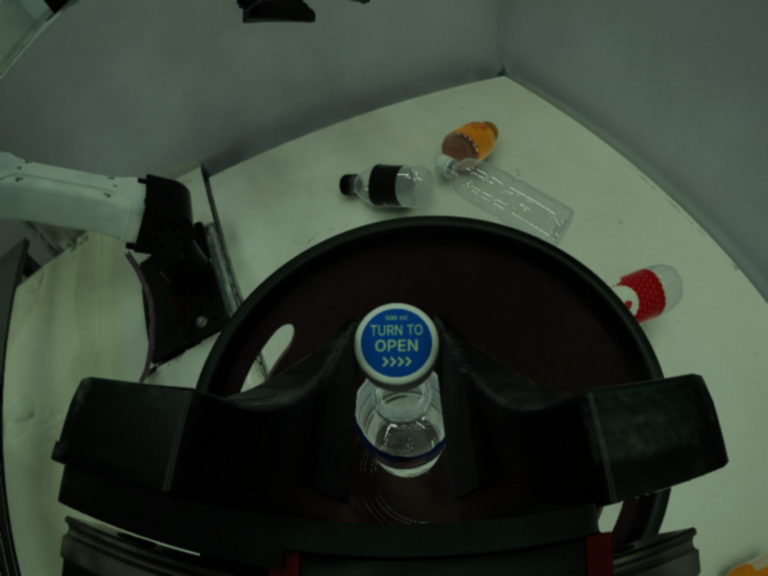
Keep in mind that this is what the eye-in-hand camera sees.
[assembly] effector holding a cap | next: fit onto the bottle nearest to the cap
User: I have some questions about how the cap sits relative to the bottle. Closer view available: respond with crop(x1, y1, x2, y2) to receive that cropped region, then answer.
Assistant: crop(320, 290, 480, 450)
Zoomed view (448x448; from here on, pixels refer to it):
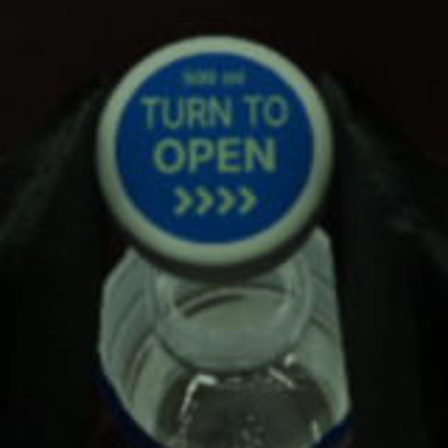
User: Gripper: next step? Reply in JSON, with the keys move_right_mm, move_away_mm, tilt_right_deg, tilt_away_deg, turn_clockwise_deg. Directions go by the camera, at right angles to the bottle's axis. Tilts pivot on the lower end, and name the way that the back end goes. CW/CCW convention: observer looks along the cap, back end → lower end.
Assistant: {"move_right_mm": -0.3, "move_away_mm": -2.3, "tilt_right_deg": 0, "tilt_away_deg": 10, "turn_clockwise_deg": 0}
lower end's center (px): (217, 173)
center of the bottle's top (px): (226, 268)
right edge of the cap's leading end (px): (328, 158)
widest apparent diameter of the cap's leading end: 225 px
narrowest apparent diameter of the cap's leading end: 217 px
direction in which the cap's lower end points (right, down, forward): [0.06, 0.39, 0.92]
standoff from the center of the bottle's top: 35.7 mm
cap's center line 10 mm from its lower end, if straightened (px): (213, 143)
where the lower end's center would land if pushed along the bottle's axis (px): (227, 255)
